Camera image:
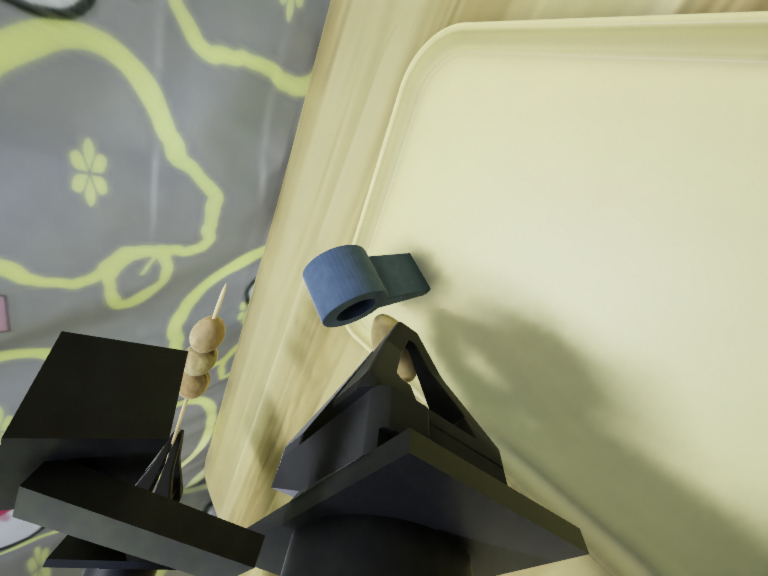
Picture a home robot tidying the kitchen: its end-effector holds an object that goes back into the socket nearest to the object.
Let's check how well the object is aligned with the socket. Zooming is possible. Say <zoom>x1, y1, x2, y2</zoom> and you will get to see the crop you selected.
<zoom>300, 270, 440, 410</zoom>
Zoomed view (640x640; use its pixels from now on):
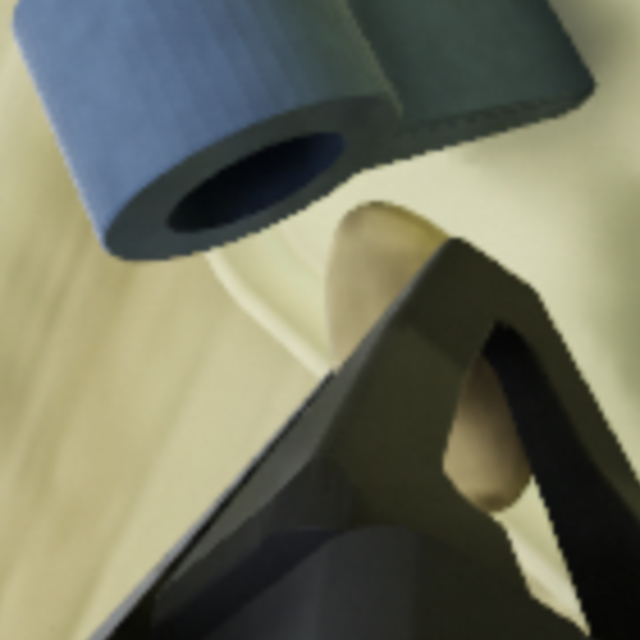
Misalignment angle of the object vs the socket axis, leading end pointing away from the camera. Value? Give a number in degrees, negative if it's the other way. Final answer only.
-2
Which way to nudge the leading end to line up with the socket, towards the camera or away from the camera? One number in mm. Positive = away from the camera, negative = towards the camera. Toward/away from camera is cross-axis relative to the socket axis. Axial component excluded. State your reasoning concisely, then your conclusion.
Leading end at (357, 206), socket at (256, 183)
Gap along the axis ≈ 6.3 mm
Pushed straight in, it lands at (337, 165)
Its miss has a component of 18.9 px away from the camera
Scale that way ≈ 2.35 px/mm
Offset = 18.9 / 2.35 = 8.0 mm
=> -8.0
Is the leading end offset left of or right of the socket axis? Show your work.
Leading end at (357, 206), socket at (256, 183)
Gap along the axis ≈ 6.3 mm
Pushed straight in, it lands at (337, 165)
Its miss has a component of 80.1 px right
Scale that way ≈ 7.73 px/mm
Offset = 80.1 / 7.73 = 10.4 mm
=> Right
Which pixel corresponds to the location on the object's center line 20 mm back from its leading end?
(425, 344)
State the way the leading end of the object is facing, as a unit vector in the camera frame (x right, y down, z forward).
[-0.44, -0.85, 0.31]
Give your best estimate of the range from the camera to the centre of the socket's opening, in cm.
17.8 cm
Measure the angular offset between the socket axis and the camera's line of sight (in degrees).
72
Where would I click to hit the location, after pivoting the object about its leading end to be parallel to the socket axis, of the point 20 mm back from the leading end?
(425, 343)
